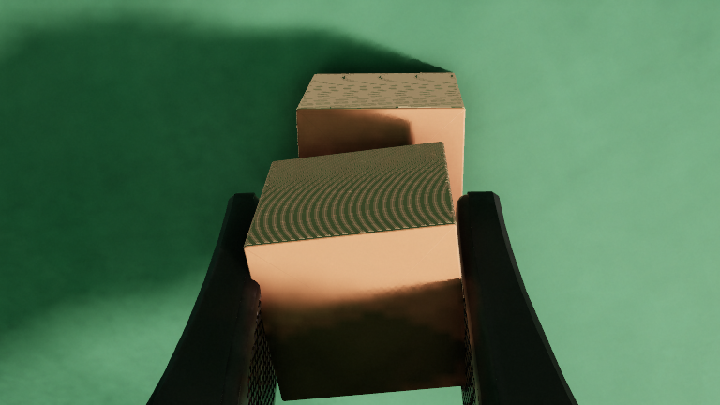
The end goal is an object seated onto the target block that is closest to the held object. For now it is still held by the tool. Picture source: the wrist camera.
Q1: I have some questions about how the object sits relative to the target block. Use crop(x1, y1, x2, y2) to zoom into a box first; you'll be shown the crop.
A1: crop(150, 20, 520, 390)
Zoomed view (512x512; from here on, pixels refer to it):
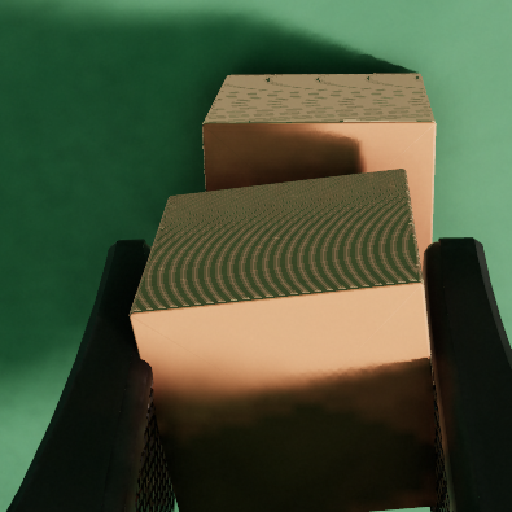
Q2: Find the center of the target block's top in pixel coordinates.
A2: (319, 228)
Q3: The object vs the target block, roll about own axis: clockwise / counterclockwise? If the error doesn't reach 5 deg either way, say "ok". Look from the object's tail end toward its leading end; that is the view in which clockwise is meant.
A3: counterclockwise
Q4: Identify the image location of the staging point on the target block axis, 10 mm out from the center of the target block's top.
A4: (317, 256)
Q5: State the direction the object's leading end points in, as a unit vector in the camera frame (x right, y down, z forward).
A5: [0.04, -0.47, 0.88]
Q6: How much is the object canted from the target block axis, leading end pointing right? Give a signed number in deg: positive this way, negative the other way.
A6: -1
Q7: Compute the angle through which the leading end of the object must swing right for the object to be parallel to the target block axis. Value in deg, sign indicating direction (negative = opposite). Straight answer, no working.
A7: 1
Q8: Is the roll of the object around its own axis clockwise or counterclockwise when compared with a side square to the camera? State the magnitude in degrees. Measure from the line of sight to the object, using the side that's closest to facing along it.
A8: 11 deg counterclockwise
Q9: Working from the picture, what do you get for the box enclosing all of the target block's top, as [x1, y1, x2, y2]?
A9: [200, 120, 437, 327]
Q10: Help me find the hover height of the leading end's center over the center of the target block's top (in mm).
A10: 5
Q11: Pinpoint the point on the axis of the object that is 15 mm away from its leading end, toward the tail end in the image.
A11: (298, 342)
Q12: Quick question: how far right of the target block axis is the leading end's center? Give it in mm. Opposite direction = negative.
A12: -2
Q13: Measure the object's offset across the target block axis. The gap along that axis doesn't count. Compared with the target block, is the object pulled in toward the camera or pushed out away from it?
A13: Pushed out
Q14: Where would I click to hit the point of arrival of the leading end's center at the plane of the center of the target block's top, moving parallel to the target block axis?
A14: (303, 267)
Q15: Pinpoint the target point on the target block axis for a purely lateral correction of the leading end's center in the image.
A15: (318, 240)
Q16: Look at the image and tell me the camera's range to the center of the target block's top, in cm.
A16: 14.0 cm
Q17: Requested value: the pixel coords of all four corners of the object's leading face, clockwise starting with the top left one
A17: (167, 194), (405, 166), (425, 361), (209, 383)
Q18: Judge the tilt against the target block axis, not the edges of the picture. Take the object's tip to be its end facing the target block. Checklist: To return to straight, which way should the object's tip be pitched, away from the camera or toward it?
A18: The tip should be pitched 6° away from the camera.
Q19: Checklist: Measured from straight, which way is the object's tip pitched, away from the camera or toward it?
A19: The tip is pitched 6° toward the camera.
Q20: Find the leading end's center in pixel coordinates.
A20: (301, 281)
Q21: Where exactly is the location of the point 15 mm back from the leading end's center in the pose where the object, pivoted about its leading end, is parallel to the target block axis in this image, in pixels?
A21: (296, 331)
